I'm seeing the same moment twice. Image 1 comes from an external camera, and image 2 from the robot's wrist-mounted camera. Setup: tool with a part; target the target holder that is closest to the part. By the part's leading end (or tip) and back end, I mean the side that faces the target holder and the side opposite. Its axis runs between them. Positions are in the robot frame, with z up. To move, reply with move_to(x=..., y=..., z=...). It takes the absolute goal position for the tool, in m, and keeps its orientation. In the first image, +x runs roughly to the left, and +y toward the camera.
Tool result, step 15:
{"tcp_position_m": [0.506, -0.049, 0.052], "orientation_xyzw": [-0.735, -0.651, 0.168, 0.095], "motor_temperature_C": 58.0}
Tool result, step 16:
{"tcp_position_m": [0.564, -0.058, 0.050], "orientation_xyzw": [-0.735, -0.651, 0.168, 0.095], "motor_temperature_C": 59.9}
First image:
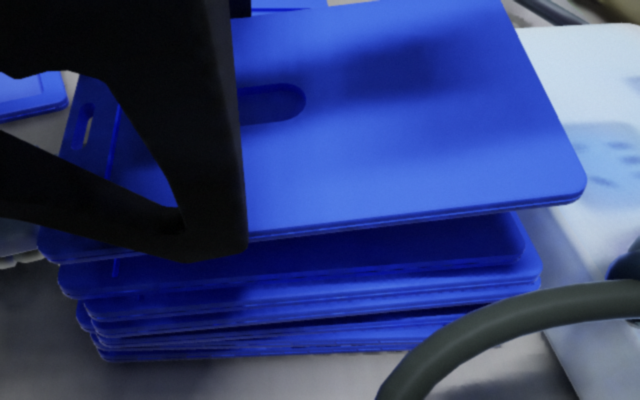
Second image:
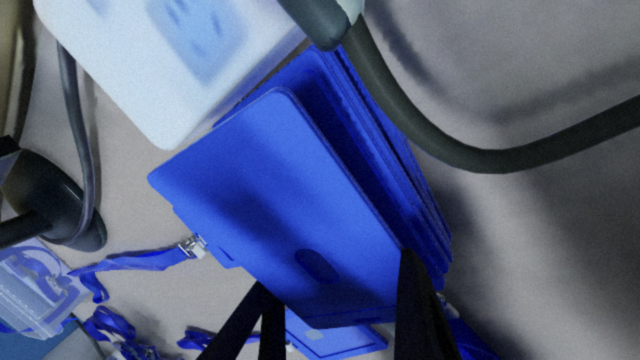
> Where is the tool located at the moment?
[0.564, -0.058, 0.050]
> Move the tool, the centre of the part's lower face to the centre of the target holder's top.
move_to(x=0.565, y=-0.062, z=0.029)
